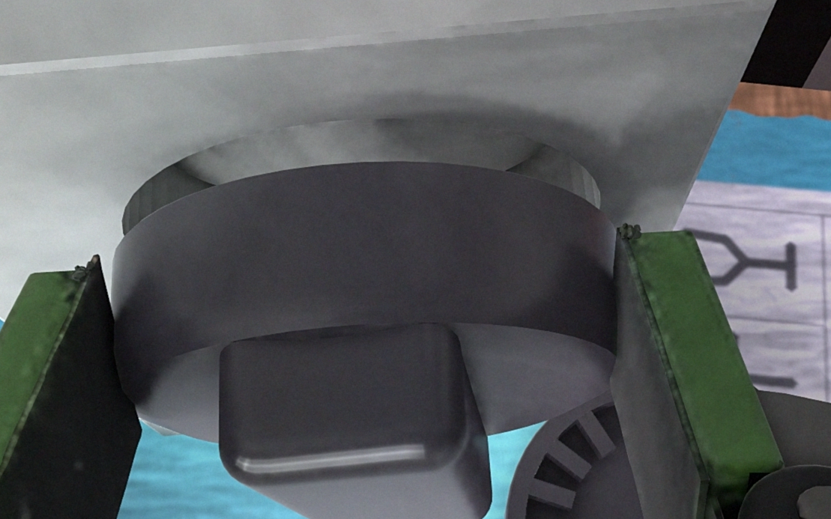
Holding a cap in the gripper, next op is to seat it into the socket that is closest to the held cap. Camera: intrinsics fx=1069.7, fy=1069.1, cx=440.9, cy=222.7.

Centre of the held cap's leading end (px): x=370, y=265
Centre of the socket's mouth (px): x=366, y=230
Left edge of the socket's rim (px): x=127, y=244
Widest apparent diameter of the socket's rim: 478 px
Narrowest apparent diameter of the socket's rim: 184 px
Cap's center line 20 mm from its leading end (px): x=377, y=423
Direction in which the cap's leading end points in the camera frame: [-0.07, -0.92, 0.37]
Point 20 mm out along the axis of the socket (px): x=374, y=375
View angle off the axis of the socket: 67.6 deg
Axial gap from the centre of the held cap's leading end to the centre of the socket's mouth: 0.0078 m
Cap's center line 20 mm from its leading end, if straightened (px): x=379, y=423
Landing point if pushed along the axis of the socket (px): x=366, y=209
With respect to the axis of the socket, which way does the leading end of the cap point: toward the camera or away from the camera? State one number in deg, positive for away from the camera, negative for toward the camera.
-0.6
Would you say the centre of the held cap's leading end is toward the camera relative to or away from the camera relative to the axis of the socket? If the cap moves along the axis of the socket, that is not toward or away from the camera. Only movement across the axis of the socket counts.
Toward
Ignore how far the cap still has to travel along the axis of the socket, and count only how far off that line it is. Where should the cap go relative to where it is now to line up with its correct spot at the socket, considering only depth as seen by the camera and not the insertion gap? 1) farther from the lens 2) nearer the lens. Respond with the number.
1
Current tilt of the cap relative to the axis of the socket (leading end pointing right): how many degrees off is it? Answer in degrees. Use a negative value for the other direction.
0.6
